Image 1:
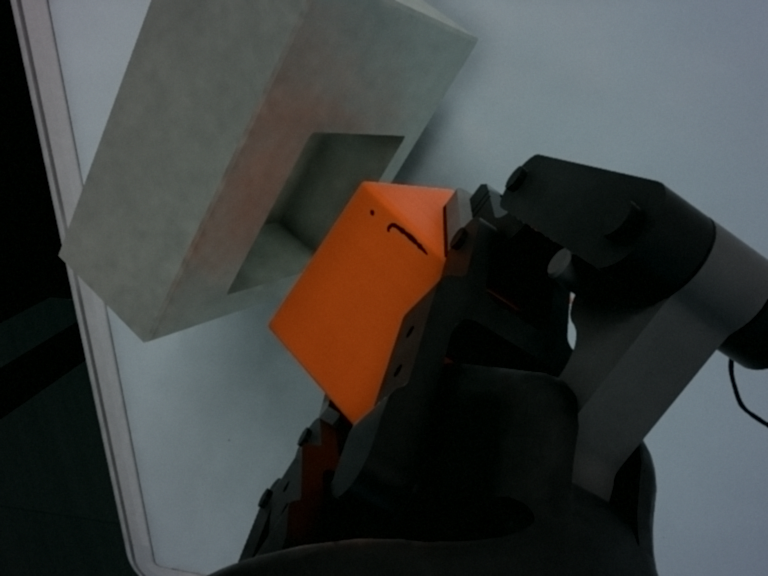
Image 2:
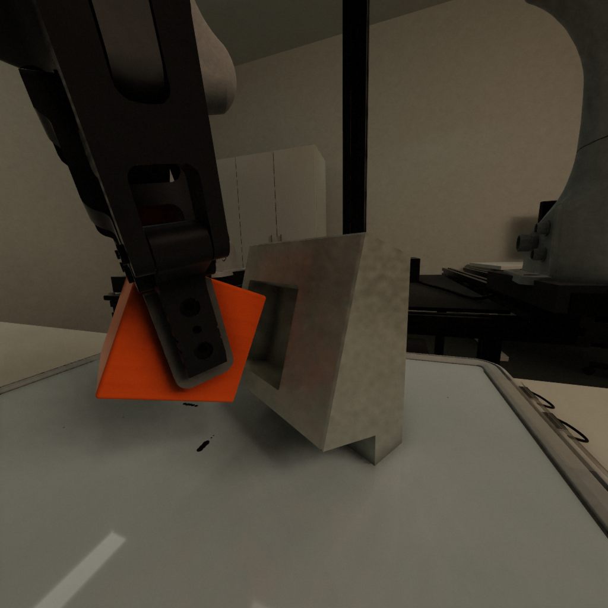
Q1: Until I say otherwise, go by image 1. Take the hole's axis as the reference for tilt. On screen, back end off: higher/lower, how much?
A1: Lower, 5°
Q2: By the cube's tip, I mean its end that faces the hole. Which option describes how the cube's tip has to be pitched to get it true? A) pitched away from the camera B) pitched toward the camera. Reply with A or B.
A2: B
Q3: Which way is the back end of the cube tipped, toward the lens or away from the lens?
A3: Toward the lens
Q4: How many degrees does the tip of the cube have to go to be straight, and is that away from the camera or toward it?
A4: 5°, toward the camera
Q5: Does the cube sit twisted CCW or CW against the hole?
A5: It sits twisted 2° CW.
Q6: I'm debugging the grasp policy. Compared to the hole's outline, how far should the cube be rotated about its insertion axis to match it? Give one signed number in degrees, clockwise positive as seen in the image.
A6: -2°
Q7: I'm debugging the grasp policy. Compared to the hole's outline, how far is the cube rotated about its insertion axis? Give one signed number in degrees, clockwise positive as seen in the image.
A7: 2°
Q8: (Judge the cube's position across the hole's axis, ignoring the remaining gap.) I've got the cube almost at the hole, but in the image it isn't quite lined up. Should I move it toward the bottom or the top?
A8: top
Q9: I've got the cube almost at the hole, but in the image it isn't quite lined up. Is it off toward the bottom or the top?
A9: bottom
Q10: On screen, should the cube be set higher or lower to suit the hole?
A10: higher
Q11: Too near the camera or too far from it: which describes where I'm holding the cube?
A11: Too far from it.
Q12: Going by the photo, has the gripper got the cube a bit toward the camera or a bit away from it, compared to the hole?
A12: A bit away from the camera, 7.8 mm.
